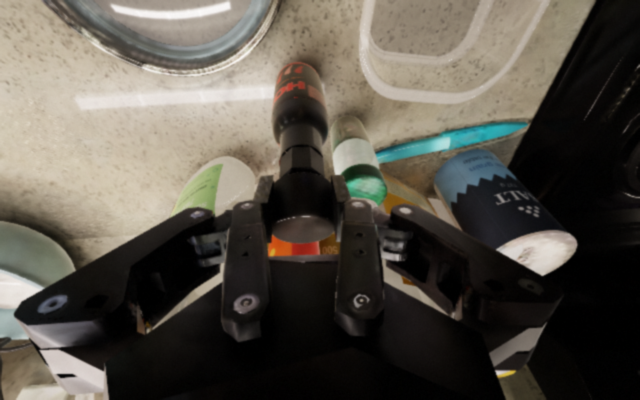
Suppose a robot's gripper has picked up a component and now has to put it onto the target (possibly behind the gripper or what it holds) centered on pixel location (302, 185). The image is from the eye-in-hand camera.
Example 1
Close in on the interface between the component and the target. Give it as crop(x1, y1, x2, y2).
crop(230, 120, 380, 270)
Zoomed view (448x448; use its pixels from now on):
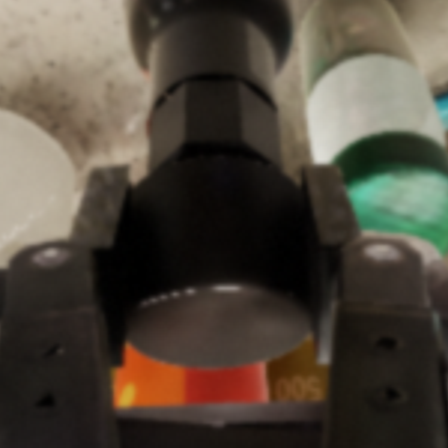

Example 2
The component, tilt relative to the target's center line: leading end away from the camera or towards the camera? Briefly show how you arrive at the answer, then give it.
If it were straight, the component would be seen about 41° from end-on
It's seen about 56° from end-on
Its back end leans 56 - 41 = 15° away from the camera, so its leading end points towards the camera
=> Towards

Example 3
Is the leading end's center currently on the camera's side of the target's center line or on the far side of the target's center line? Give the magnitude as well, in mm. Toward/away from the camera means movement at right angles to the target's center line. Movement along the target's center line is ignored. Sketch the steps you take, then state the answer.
Leading end at x=215, y=210, target at x=216, y=195
Gap along the axis ≈ 11.1 mm
Pushed straight on, it lands at x=214, y=174
Its miss has a component of 21.2 px towards the camera
Scale that way ≈ 3.89 px/mm
Offset = 21.2 / 3.89 = 5.4 mm
=> Camera's side, 5.4 mm

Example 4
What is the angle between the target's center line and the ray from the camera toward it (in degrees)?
40°

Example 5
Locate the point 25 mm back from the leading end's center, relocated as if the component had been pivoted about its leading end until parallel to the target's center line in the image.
x=217, y=309
